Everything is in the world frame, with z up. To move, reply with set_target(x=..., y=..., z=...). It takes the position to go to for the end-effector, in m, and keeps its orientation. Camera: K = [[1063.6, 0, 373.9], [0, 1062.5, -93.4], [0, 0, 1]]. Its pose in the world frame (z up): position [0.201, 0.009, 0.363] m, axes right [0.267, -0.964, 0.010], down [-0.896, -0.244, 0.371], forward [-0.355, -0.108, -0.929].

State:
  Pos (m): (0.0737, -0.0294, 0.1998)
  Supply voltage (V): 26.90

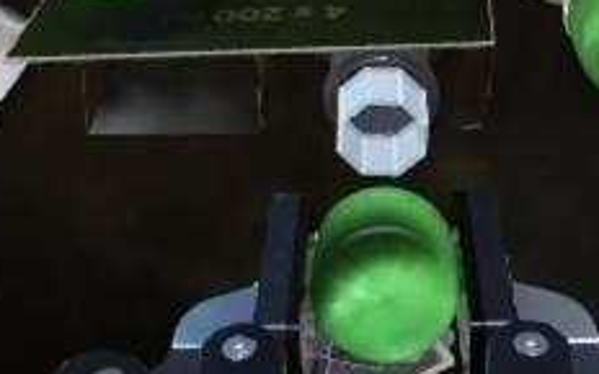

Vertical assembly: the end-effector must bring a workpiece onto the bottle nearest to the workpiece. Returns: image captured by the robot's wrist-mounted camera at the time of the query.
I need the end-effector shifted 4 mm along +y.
set_target(x=0.0737, y=-0.0254, z=0.1998)
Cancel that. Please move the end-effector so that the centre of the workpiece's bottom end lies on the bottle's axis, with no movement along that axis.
set_target(x=0.0755, y=-0.0291, z=0.1998)
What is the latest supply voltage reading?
26.90 V
